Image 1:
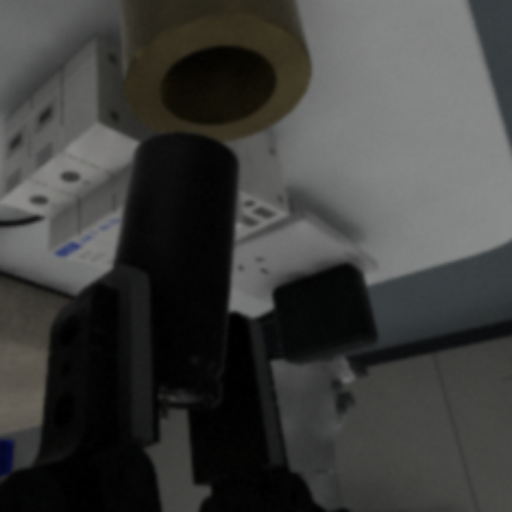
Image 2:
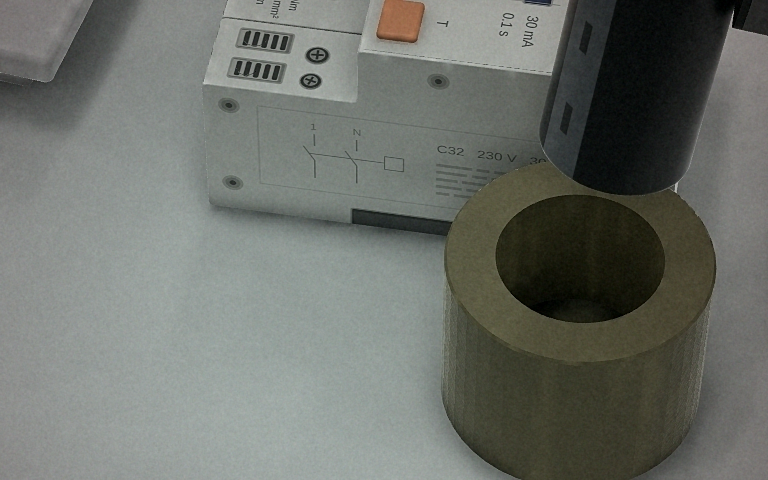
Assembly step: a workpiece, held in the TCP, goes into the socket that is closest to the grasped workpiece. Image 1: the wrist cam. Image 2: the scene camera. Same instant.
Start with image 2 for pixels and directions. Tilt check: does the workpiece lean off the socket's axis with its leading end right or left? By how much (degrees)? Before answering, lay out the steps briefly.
Leading end at [613, 148]
30 mm back along its center line: [645, 25]
If it were straight, that would be at [623, 38]
The difference has a component of 20.7 px right
At about 5.39 px/mm, that's 20.7 / 5.39 = 3.8 mm
Its rear end leans asin(3.8 / 30) = 7° that way, so its leading end points left
=> left, 7°
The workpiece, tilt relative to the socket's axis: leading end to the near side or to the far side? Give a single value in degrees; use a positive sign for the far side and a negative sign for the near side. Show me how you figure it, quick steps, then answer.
Leading end at [613, 148]
30 mm back along its center line: [645, 25]
If it were straight, that would be at [623, 38]
The difference has a component of 17.2 px to the far side
At about 3.79 px/mm, that's 17.2 / 3.79 = 4.5 mm
Its rear end leans asin(4.5 / 30) = 9° that way, so its leading end points to the near side
=> -9
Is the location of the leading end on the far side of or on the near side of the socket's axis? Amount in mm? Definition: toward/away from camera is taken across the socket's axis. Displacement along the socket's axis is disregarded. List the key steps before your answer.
Image 2: leading end at [613, 148], socket at [580, 257]
Image 1: leading end at [187, 161], socket at [218, 89]
Let g be the gap along the axis, d the offset away from image 2's camera, and s the offset to the right in image 2
s ≈ 4.7 mm
In image 2 it looks 21.5 mm out along the axis: 0.66 g + 0.76 d = 21.5
In image 1 it looks -11.3 mm across the axis (right is positive): -0.76 d - 0.65 s = -11.3
Solving: g = 20.1 mm, d = 10.8 mm
=> far side, 10.8 mm
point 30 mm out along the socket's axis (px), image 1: [231, 178]
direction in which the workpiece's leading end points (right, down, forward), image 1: [0.10, -0.90, 0.42]
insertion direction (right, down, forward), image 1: [-0.10, -0.89, 0.44]
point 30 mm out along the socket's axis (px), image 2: [588, 153]
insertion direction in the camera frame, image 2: [0.00, 0.66, 0.75]
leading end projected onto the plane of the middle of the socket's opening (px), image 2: [607, 218]
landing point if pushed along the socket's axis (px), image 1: [181, 103]
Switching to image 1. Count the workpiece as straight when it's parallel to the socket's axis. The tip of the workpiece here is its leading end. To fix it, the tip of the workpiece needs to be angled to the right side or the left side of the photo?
It needs to be angled to the left side.
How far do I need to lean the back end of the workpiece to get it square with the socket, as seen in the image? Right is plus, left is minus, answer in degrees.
11°
